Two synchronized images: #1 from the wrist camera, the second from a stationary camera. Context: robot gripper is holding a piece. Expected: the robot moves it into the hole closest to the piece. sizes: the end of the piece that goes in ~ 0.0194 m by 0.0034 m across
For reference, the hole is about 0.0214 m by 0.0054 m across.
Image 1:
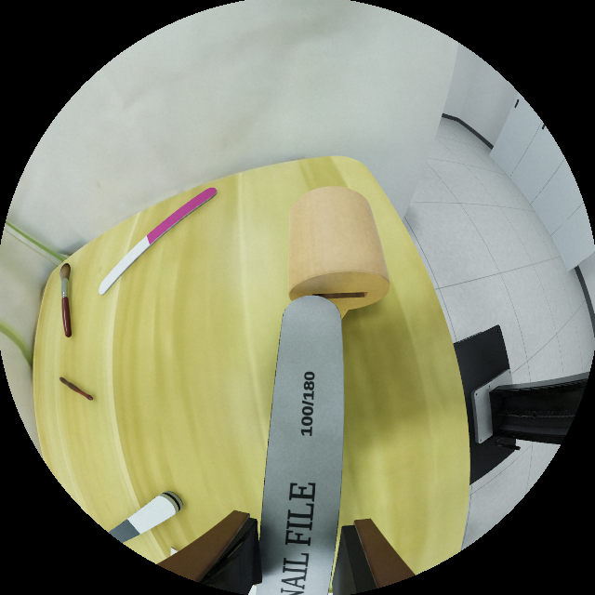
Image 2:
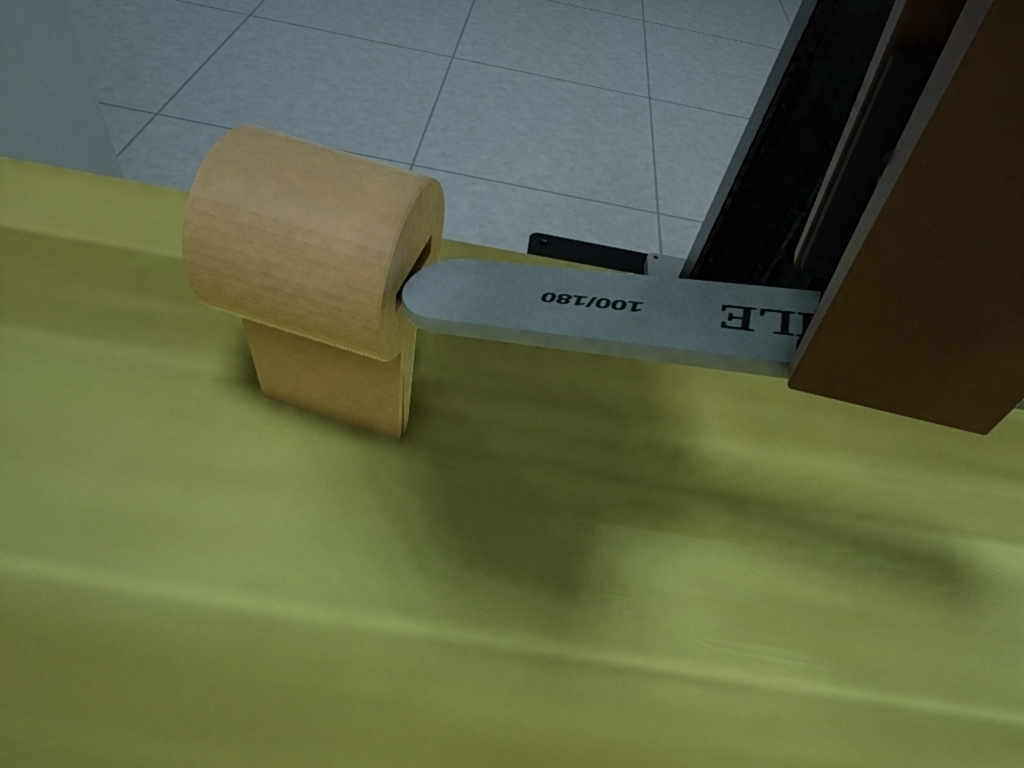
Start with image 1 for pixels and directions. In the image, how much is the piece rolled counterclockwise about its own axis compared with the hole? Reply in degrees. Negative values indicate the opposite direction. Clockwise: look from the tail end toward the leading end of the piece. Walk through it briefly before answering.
Across its leading end, its midline runs from [298, 297] to [326, 298]
Matched to the hole, that would run from [298, 297] to [326, 297]
So it's rolled about 1° clockwise
So: -1
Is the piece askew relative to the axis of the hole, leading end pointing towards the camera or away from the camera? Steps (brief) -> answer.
If it were straight, the piece would be seen about 69° from end-on
It's seen about 53° from end-on
Its tail end leans 69 - 53 = 16° towards the camera, so its leading end points away from the camera
So: Away
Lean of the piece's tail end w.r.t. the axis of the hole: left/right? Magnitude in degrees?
Left, 2°
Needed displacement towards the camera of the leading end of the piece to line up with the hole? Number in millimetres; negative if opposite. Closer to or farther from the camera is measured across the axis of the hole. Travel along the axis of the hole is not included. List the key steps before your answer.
Image 1: leading end at [312, 297], hole at [339, 295]
Image 2: leading end at [407, 289], hole at [414, 272]
Let g be the gap along the axis, d the offset away from image 1's camera, and s the offset to the right in image 1
s ≈ -10.2 mm
In image 1 it looks -0.1 mm out along the axis: 0.93 g + 0.36 d + 0.02 s = -0.1
In image 2 it looks 3.4 mm across the axis (down is positive): 0.69 d - 0.72 s = 3.4
Solving: g = 2.3 mm, d = -5.7 mm
So: -5.7
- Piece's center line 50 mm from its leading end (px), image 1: [305, 451]
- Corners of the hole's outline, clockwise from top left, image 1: [311, 294], [368, 291], [365, 297], [312, 299]
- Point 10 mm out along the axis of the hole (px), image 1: [342, 321]
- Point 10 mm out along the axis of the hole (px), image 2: [459, 286]
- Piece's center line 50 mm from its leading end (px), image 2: [668, 318]
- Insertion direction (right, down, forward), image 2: [-0.95, -0.30, 0.05]
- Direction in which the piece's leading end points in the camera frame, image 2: [-0.94, -0.14, 0.30]
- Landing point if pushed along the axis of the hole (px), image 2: [396, 285]
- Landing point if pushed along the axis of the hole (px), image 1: [312, 291]
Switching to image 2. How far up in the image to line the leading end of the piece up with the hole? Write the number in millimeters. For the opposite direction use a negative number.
+3.5
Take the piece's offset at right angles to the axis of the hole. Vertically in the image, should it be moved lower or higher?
Higher
